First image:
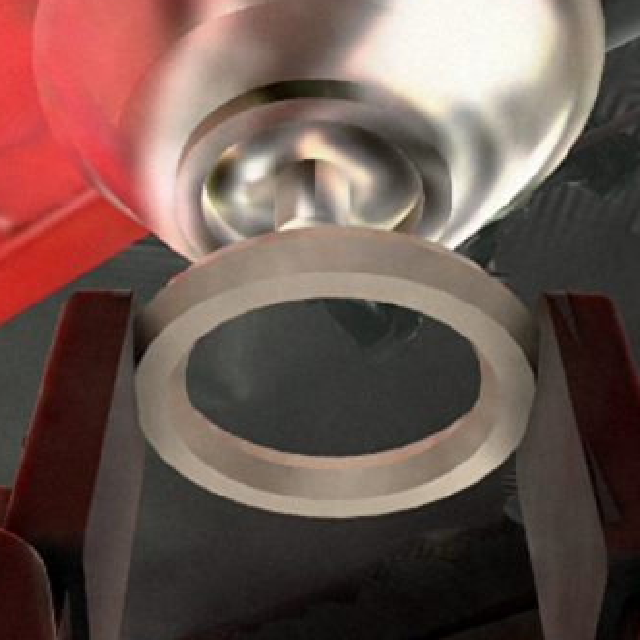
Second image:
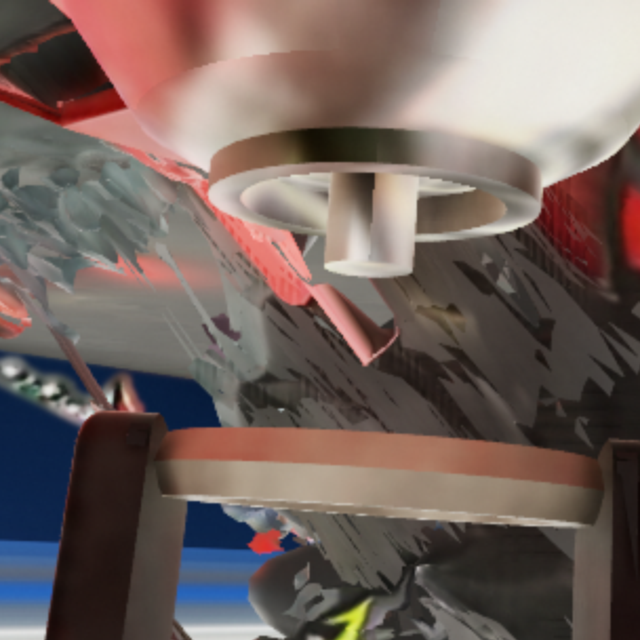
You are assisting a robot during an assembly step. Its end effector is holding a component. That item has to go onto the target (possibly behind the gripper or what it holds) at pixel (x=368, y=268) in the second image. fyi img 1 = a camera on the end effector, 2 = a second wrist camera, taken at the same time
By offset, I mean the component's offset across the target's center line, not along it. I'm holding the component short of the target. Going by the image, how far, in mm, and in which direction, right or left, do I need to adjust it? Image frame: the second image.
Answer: 2 mm, left
